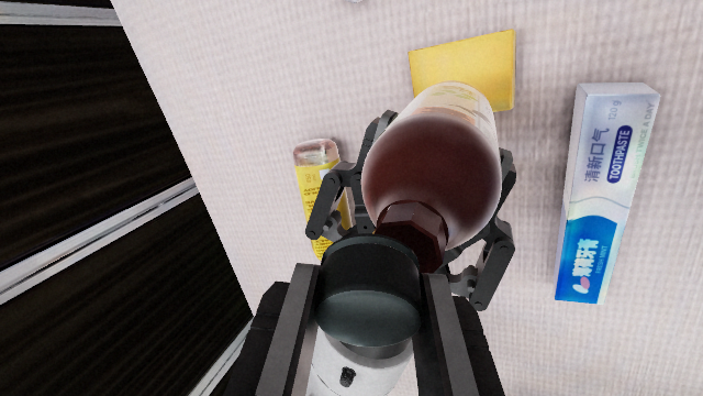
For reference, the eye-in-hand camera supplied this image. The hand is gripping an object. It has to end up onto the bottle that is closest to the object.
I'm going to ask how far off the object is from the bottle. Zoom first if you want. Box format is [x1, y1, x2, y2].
[270, 170, 460, 360]
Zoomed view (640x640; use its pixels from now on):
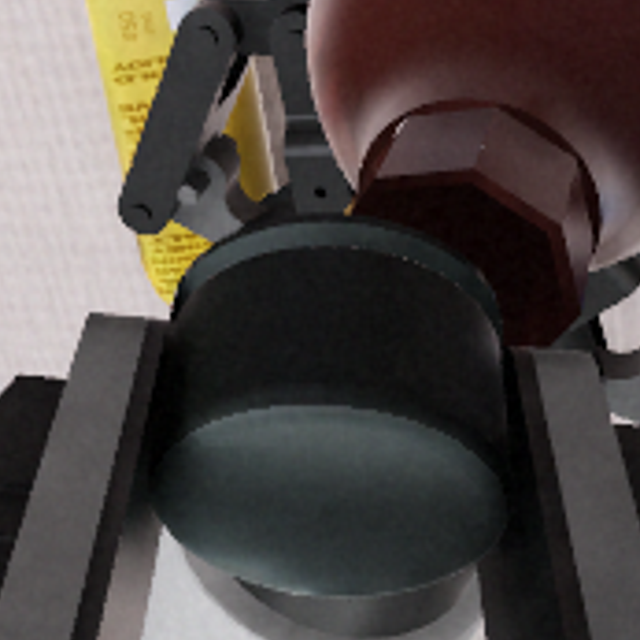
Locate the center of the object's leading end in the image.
(334, 329)
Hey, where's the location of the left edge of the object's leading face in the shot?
(172, 301)
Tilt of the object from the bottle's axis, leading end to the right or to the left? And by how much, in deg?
Left, 16.3 degrees
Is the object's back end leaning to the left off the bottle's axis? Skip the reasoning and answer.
No
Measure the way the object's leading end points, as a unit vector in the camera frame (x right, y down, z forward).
[0.08, -0.63, 0.77]
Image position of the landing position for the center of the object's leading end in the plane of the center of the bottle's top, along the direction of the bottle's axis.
(357, 277)
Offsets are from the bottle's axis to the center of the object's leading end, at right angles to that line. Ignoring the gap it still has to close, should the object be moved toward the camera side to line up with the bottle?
Yes
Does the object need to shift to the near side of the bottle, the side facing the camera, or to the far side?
near
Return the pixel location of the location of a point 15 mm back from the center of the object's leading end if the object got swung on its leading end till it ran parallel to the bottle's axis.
(282, 449)
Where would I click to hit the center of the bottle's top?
(451, 277)
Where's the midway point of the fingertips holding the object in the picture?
(327, 466)
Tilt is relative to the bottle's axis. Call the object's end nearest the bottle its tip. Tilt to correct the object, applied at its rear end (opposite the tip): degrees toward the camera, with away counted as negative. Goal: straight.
8.6°
